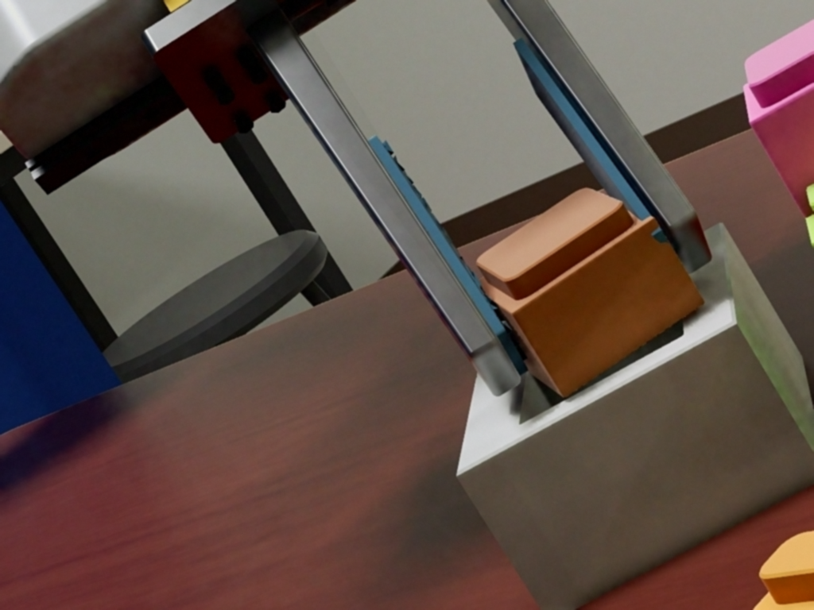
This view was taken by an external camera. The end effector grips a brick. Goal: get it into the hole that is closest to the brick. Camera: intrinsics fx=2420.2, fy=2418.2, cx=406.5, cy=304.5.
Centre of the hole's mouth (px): (601, 352)
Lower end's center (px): (609, 335)
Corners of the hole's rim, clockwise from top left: (526, 367), (680, 282), (683, 335), (518, 425)
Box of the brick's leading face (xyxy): [519, 276, 706, 398]
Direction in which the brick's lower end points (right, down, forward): [0.52, 0.82, 0.26]
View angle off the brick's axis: 72°
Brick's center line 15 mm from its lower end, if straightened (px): (569, 269)
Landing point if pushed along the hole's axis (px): (615, 344)
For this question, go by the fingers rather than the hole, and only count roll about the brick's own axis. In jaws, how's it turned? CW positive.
-5°
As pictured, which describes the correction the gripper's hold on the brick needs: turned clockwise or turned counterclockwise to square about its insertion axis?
It needs to be turned clockwise.
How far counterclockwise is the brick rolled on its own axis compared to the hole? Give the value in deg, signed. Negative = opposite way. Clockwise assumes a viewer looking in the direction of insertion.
19
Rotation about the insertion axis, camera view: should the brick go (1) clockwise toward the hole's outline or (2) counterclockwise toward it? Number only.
1
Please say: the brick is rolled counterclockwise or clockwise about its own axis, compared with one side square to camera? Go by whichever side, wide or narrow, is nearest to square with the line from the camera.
Counterclockwise
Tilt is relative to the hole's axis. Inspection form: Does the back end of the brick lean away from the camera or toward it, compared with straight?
The back end leans 4° toward the camera.
